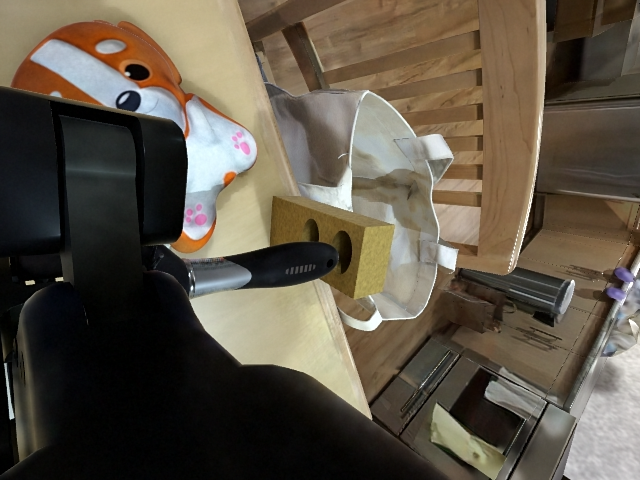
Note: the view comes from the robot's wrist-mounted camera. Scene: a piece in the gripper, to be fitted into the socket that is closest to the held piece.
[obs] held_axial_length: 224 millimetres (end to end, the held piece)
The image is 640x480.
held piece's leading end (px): [337, 257]
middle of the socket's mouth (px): [340, 252]
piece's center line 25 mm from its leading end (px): [311, 261]
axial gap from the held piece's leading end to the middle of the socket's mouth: 2 mm
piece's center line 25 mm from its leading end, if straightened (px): [311, 261]
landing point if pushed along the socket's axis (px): [339, 257]
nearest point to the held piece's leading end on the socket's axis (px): [338, 252]
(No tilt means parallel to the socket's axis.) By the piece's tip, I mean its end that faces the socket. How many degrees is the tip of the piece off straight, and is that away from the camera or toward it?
2°, away from the camera
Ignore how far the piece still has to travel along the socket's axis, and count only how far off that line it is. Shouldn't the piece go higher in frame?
Yes
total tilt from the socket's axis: 2°
